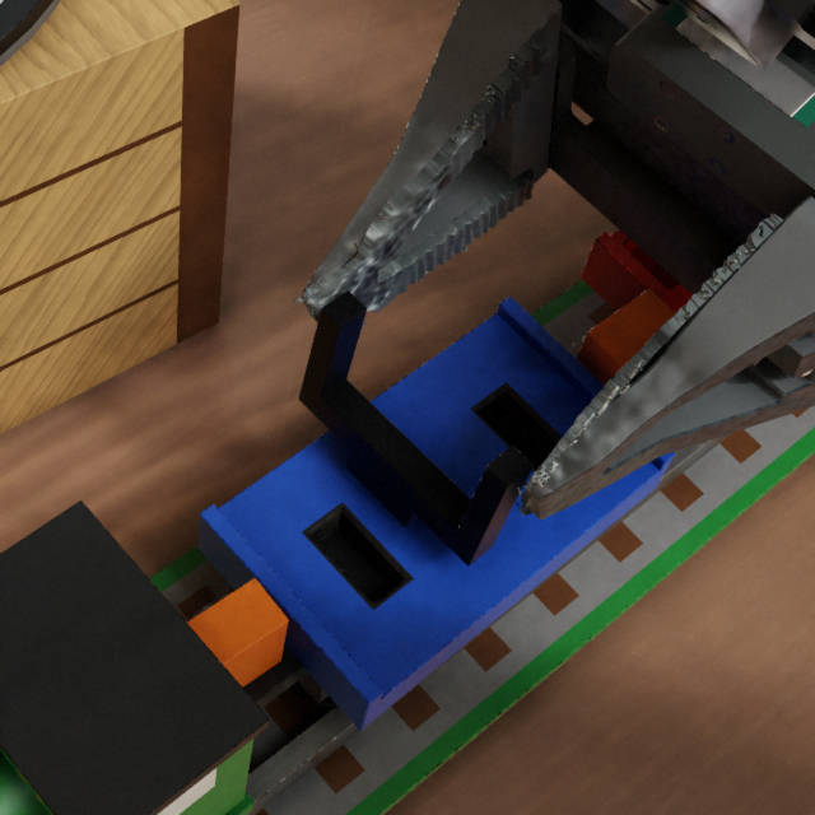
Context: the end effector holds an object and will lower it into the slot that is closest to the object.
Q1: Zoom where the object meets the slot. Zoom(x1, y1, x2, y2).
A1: zoom(160, 350, 530, 720)
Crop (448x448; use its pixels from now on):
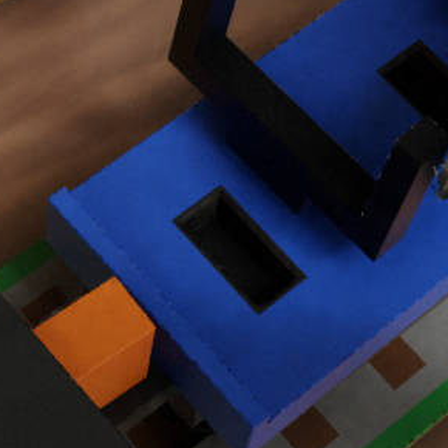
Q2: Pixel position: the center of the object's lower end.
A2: (273, 172)
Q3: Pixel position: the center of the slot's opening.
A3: (239, 248)
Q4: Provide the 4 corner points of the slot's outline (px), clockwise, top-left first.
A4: (179, 221), (220, 191), (299, 276), (258, 307)
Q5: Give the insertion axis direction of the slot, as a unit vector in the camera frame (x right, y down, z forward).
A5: [-0.14, 0.52, 0.85]
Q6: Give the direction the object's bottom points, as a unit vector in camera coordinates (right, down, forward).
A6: [-0.20, 0.55, 0.81]
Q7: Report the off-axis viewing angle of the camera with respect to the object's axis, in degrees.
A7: 32 deg
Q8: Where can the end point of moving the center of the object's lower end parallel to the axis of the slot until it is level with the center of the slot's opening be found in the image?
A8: (272, 176)
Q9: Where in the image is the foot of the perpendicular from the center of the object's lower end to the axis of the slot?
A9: (240, 244)
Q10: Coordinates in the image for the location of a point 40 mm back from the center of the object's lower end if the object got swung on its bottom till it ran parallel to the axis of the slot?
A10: (303, 59)
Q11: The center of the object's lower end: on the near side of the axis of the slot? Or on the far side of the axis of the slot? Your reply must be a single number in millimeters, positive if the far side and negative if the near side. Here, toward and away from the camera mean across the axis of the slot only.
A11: 16.1
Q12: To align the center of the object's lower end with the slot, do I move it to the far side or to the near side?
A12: near side
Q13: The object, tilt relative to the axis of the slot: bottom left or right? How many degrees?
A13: left, 3 deg
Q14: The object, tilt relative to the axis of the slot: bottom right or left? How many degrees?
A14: left, 3 deg
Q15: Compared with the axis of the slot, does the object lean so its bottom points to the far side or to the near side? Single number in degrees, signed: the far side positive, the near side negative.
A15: -3
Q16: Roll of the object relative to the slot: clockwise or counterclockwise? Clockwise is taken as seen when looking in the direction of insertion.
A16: counterclockwise
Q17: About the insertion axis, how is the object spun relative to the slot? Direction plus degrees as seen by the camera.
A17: CCW 2°
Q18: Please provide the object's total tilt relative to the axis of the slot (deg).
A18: 4 deg
